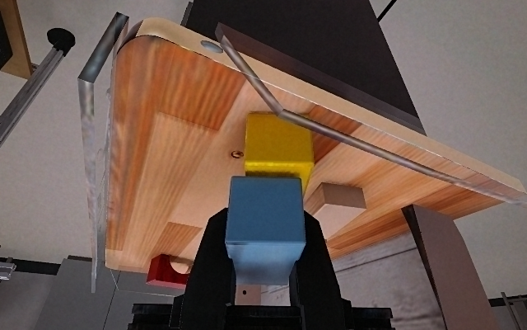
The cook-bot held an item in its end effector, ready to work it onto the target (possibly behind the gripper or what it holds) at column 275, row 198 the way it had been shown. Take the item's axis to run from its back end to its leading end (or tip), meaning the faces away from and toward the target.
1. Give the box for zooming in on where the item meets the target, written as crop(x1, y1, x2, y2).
crop(140, 110, 340, 310)
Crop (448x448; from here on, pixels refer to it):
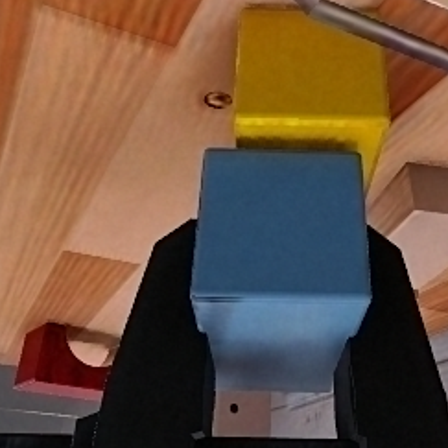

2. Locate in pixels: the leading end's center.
(277, 223)

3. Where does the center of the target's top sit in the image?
(303, 197)

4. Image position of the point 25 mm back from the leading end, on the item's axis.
(276, 337)

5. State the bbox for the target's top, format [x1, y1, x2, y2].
[231, 118, 393, 251]

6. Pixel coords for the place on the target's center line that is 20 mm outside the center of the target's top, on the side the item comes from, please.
(304, 287)

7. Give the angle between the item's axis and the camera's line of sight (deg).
63°

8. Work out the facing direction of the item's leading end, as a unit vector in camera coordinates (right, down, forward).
[0.01, -0.80, 0.60]

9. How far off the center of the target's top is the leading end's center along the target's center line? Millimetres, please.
3.8 mm

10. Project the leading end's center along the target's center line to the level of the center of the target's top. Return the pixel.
(278, 207)

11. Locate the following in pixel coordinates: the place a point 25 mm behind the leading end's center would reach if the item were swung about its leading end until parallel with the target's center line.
(275, 339)

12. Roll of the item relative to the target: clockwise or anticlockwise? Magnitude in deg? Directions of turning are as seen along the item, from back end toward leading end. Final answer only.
Clockwise, 1°

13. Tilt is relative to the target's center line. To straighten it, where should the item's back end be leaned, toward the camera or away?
It should be leaned away from the camera.

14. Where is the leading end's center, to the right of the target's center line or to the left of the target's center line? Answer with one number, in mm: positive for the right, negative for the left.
-5.6

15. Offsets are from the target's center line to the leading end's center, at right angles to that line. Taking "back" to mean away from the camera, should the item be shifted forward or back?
forward

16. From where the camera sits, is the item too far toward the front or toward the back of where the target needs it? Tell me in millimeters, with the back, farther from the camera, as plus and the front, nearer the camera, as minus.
+5.1 mm
